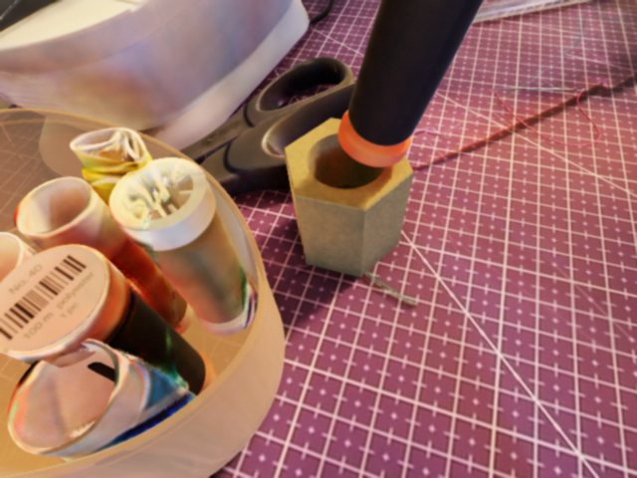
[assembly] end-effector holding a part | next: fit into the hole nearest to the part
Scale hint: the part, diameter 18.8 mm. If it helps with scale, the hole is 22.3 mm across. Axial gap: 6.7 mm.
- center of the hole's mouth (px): (346, 158)
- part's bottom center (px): (372, 140)
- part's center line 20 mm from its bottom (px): (399, 73)
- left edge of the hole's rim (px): (306, 158)
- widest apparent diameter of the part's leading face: 71 px
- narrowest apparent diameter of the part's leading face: 48 px
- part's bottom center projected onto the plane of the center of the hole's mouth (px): (370, 159)
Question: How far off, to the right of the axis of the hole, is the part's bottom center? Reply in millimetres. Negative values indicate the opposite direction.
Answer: 6.8
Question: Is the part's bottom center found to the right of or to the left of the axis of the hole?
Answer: right
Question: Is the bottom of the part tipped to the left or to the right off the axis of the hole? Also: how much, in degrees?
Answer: 14 degrees left
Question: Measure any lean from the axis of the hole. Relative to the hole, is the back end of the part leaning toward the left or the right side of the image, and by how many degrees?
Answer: Toward the right side, 14 degrees
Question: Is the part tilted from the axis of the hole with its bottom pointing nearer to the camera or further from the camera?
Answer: further
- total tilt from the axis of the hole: 14 degrees
